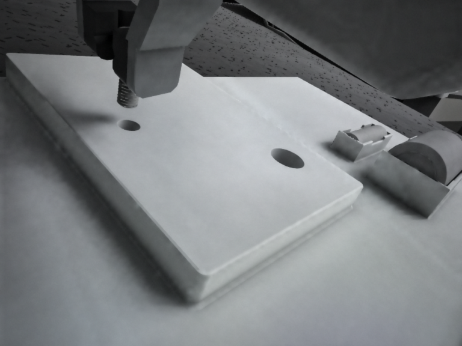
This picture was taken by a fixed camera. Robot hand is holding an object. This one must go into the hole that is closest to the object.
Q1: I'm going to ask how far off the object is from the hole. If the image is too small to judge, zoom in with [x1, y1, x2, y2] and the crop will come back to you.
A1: [70, 60, 170, 160]
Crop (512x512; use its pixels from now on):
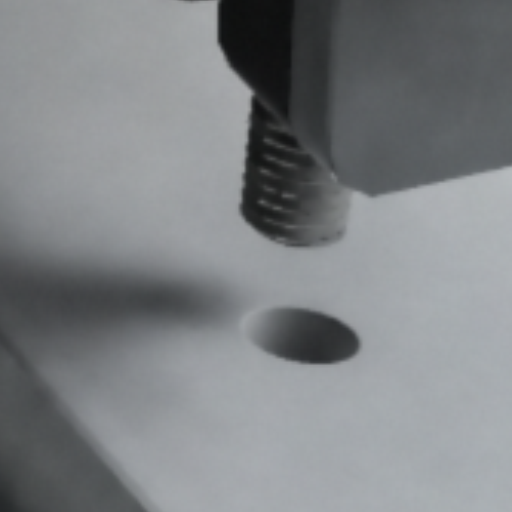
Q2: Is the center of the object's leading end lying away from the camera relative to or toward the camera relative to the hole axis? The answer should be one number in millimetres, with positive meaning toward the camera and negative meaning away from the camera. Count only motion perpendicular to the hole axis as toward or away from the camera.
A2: -2.2
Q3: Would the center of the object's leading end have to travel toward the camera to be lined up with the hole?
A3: Yes
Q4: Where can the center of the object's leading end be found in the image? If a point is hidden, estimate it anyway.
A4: (293, 221)
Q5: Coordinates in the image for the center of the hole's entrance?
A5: (301, 333)
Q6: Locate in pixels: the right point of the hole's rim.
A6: (358, 344)
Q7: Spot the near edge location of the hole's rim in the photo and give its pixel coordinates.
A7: (297, 360)
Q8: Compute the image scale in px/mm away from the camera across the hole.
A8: 5.8
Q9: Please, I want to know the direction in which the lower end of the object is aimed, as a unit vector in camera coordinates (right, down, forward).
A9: [-0.29, 0.74, 0.61]
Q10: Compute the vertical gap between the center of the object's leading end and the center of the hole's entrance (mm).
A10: 8.5 mm
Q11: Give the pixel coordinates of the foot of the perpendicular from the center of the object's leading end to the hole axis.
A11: (316, 238)
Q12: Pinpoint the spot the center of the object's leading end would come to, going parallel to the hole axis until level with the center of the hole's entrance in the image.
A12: (279, 316)
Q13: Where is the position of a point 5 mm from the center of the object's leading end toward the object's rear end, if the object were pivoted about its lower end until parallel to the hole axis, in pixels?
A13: (302, 162)
